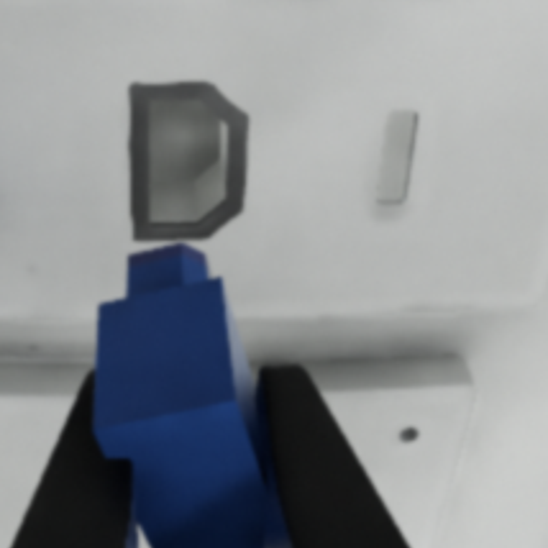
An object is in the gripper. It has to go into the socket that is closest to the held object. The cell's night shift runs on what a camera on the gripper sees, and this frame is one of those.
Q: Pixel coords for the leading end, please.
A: (184, 306)
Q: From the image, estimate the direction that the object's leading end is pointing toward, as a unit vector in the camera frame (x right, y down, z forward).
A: [-0.06, -0.48, 0.88]
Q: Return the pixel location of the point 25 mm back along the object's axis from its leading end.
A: (195, 481)
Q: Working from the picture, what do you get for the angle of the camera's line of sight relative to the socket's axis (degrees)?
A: 30°
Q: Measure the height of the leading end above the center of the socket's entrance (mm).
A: 24.3 mm
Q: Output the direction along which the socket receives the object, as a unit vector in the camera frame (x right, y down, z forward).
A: [-0.04, -0.48, 0.88]
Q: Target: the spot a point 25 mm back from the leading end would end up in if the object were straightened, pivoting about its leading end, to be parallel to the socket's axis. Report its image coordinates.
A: (192, 481)
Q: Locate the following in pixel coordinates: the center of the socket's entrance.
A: (187, 165)
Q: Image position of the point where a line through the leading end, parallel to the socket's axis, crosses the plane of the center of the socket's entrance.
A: (178, 190)
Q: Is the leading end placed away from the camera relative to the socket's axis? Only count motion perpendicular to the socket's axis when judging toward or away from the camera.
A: yes
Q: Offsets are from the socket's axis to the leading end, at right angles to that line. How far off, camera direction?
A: 3.6 mm too far from the camera.
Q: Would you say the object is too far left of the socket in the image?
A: Yes
